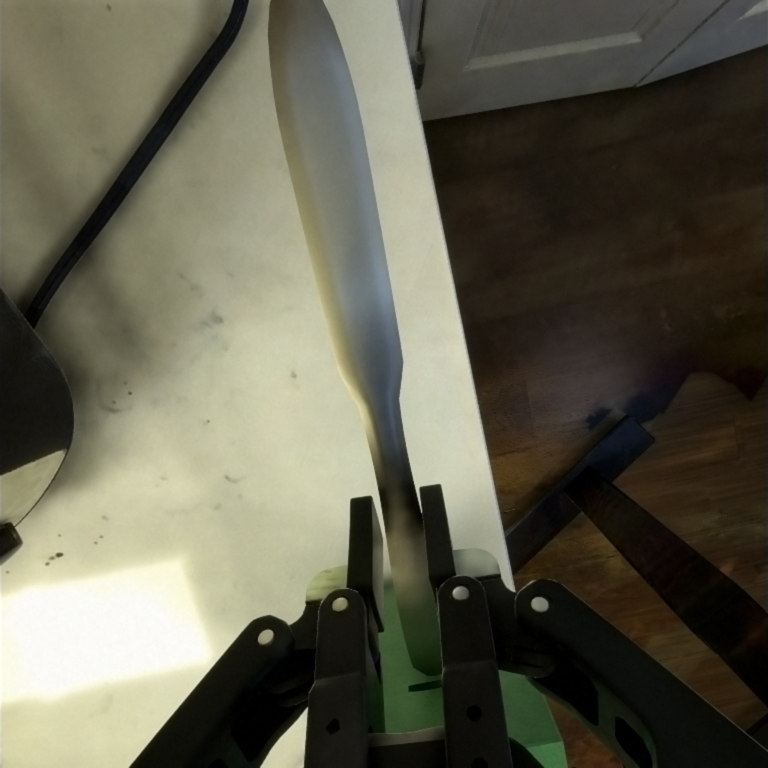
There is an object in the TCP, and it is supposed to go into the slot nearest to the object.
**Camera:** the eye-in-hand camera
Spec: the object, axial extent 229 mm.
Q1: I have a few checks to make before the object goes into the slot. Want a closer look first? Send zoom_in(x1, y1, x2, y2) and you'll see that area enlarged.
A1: zoom_in(340, 540, 550, 750)
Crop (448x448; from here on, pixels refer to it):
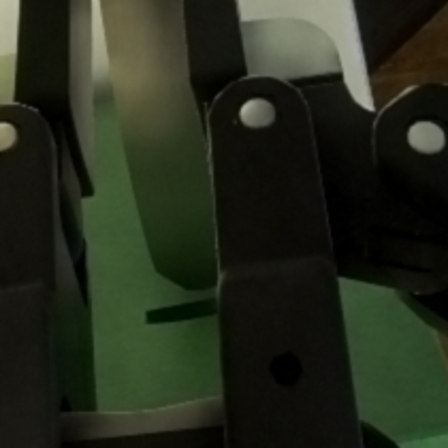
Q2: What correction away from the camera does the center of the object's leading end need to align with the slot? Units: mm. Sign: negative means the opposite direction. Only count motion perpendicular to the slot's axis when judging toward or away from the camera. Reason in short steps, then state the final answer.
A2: Leading end at [202, 283], slot at [195, 310]
Gap along the axis ≈ 1.0 mm
Pushed straight in, it lands at [203, 288]
Its miss has a component of 19.1 px away from the camera
Scale that way ≈ 3.89 px/mm
Offset = 19.1 / 3.89 = 4.9 mm
Final answer: -4.9
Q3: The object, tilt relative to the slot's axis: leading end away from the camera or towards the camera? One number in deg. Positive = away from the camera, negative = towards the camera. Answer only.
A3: +15
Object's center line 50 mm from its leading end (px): [159, 78]
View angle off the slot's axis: 52°
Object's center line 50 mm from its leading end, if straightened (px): [147, 33]
